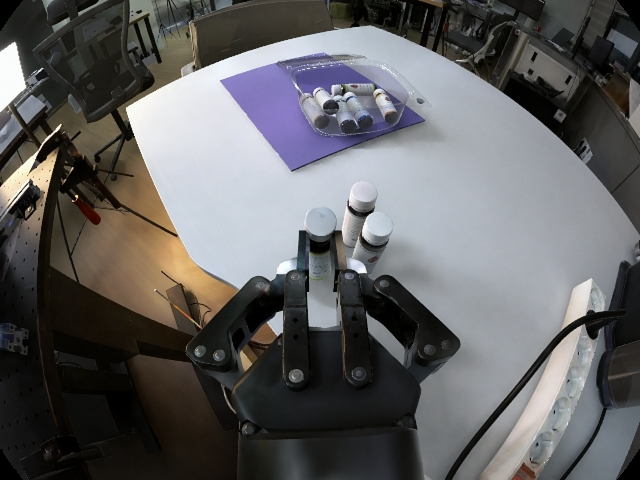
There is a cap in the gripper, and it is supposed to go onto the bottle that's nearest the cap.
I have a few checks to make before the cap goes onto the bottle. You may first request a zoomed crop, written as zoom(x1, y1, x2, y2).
zoom(260, 180, 360, 280)
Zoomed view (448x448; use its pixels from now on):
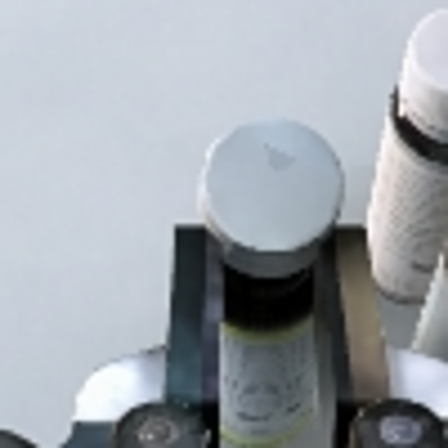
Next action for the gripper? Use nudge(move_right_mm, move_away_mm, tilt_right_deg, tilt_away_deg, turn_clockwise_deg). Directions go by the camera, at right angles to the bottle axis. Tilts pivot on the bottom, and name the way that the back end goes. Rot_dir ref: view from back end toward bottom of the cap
nudge(-0.2, -0.4, -2, 14, 0)
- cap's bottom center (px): (268, 211)
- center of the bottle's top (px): (265, 238)
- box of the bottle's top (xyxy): [215, 196, 314, 283]
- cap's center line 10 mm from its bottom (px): (271, 190)
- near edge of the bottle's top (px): (263, 283)
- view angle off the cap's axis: 18°
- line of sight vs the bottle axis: 30°
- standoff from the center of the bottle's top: 8 mm
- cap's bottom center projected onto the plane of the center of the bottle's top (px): (267, 236)
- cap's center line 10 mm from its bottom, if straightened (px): (270, 176)
